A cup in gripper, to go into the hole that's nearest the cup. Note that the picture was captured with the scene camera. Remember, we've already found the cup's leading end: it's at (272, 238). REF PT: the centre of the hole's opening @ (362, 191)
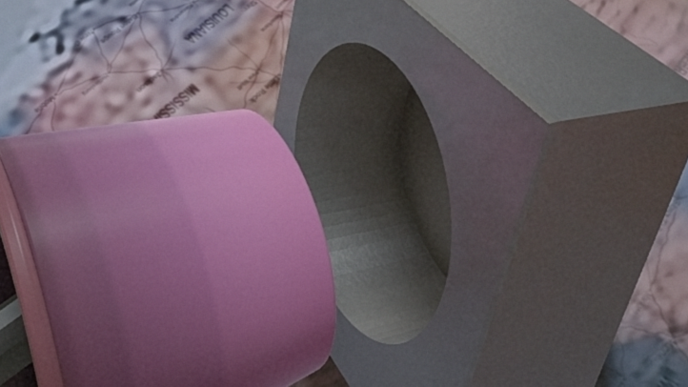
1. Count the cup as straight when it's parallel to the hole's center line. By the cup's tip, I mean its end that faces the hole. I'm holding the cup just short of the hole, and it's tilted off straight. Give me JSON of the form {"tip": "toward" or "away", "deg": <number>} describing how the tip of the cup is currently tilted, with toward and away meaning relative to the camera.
{"tip": "toward", "deg": 4}
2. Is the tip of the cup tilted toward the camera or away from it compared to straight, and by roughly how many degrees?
Toward the camera, 4°
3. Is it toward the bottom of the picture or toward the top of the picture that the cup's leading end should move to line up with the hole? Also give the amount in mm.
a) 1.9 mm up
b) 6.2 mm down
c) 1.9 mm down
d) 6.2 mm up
d
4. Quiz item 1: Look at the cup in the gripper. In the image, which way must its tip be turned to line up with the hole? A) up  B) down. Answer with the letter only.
B
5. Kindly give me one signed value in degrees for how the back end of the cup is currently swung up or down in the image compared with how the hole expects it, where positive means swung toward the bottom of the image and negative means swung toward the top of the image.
+6°
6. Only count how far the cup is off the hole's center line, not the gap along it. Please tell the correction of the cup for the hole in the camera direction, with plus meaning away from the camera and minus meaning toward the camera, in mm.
-2.5 mm
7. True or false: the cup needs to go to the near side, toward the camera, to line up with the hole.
True
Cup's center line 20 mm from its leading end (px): (181, 267)
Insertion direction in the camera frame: [0.85, -0.07, 0.53]
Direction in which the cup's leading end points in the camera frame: [0.85, -0.19, 0.49]
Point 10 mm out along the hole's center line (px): (322, 198)
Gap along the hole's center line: 21.8 mm
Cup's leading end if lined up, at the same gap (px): (272, 207)
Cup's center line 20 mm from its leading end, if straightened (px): (180, 256)
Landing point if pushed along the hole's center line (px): (362, 220)
